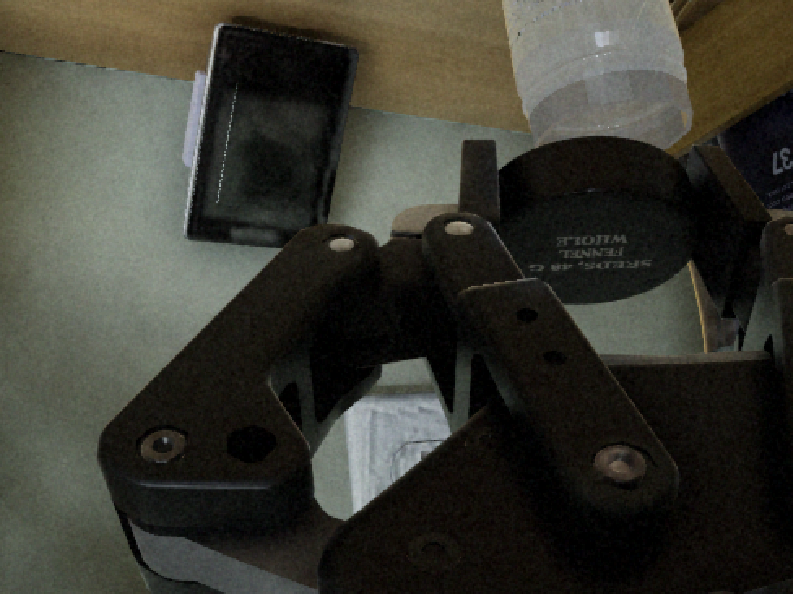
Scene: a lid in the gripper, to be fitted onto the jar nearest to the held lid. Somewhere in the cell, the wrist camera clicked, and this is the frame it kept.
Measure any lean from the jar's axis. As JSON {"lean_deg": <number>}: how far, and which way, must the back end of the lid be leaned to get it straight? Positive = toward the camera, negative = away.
{"lean_deg": -17.0}
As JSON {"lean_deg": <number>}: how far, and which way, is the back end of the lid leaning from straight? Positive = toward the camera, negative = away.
{"lean_deg": 17.0}
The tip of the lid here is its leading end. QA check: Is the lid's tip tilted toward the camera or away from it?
The tip is tilted 17.0° away from the camera.
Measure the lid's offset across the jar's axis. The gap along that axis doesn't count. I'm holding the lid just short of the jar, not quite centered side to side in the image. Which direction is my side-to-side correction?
Rightward.
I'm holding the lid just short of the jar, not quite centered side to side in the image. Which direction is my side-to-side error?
Leftward.
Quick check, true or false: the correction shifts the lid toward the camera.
False
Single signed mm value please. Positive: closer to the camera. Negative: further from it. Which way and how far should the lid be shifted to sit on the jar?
-15
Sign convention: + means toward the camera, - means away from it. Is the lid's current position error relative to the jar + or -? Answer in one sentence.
The error is +.
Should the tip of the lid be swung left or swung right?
It should be swung left.
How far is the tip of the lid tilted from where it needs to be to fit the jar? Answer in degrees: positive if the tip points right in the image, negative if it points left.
+3.6°
